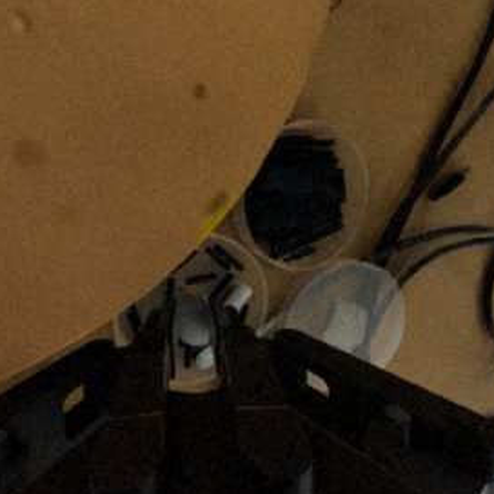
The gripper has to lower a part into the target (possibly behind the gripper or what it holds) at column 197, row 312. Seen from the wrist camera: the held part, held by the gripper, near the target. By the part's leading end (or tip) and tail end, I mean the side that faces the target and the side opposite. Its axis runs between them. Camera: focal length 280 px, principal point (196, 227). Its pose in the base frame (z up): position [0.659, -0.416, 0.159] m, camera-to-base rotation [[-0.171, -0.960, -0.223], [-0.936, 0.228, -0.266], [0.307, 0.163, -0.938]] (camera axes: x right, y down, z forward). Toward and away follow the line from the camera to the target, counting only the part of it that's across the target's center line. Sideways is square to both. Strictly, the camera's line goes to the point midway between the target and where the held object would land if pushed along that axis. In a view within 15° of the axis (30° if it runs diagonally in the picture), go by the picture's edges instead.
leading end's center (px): (192, 314)
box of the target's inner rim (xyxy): [117, 236, 265, 383]
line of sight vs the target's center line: 32°
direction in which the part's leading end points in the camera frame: [-0.04, -0.30, 0.95]
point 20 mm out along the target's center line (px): (209, 330)
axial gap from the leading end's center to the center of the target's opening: 3.4 mm
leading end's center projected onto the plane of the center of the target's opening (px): (190, 311)
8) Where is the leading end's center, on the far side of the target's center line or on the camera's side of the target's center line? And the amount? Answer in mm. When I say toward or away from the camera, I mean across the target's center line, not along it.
camera's side, 2.9 mm
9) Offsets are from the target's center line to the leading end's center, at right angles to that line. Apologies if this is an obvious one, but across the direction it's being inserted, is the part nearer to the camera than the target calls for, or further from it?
nearer
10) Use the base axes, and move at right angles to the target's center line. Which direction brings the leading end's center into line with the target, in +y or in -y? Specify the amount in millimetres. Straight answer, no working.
-y, 3.7 mm
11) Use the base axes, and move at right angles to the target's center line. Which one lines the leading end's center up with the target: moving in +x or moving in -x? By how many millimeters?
-x, 1.7 mm
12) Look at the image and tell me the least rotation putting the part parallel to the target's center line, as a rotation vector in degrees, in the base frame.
[16, 5, 0]
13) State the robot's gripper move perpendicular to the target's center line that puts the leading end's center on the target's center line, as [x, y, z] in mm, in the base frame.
[-1.7, -3.7, 0.0]
